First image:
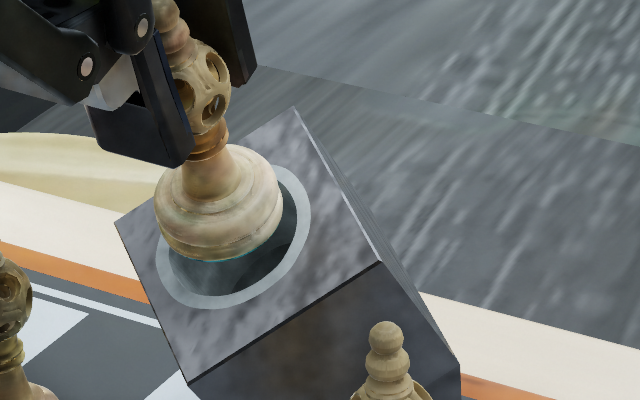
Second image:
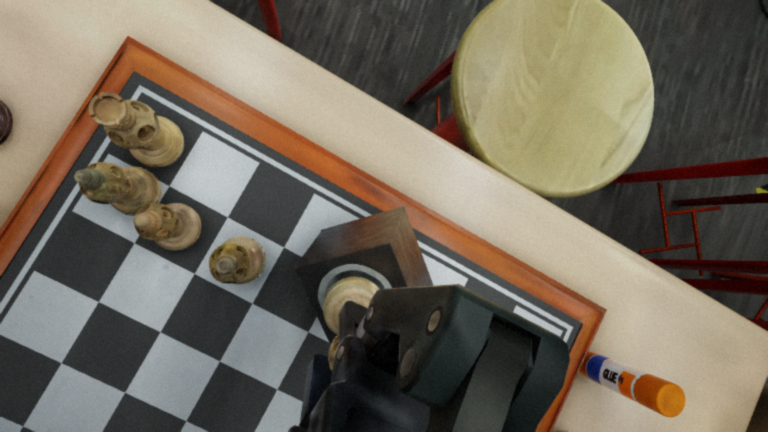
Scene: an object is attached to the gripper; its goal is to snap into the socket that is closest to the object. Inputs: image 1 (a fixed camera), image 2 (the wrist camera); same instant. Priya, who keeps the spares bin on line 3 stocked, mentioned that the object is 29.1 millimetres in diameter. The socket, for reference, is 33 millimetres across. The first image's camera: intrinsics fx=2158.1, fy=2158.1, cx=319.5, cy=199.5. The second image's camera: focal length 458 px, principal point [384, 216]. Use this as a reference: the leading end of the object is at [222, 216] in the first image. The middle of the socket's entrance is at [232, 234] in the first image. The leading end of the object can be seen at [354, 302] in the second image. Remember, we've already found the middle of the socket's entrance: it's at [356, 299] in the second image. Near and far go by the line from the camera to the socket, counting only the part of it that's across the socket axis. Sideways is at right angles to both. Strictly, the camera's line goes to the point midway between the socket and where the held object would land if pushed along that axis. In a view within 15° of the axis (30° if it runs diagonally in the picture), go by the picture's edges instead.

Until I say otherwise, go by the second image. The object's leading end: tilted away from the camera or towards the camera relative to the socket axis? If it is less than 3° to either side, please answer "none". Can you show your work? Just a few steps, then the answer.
Leading end at [354, 302]
10 mm back along its center line: [354, 312]
If it were straight, that would be at [349, 314]
The difference has a component of 3.2 px towards the camera
At about 1.75 px/mm, that's 3.2 / 1.75 = 1.8 mm
Its tail end leans asin(1.8 / 10) = 10° that way, so its leading end points away from the camera
So: away

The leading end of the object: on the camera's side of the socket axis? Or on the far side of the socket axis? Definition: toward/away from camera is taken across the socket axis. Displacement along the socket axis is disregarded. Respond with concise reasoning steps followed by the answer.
The second image: leading end at [354, 302], socket at [356, 299]
The first image: leading end at [222, 216], socket at [232, 234]
Let g be the gap along the axis, d the offset away from the second image's camera, and s the offset to the right in the second image
s ≈ -0.4 mm
In the second image it looks 1.8 mm out along the axis: 0.58 g + 0.82 d = 1.8
In the first image it looks 4.5 mm out along the axis: 0.68 g - 0.46 d - 0.58 s = 4.5
Solving: g = 5.2 mm, d = -1.5 mm
So: camera's side

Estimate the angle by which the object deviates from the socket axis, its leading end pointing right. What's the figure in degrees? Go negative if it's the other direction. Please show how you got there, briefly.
Leading end at [354, 302]
10 mm back along its center line: [354, 312]
If it were straight, that would be at [349, 314]
The difference has a component of 4.2 px right
At about 2.14 px/mm, that's 4.2 / 2.14 = 2.0 mm
Its tail end leans asin(2.0 / 10) = 12° that way, so its leading end points left
So: -12
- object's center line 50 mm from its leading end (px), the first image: [175, 64]
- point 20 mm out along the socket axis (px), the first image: [193, 188]
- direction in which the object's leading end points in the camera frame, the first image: [0.17, 0.66, 0.73]
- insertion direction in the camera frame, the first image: [0.41, 0.53, 0.74]
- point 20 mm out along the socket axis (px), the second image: [346, 322]
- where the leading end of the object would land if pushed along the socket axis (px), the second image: [356, 296]
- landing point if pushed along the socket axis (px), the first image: [233, 228]
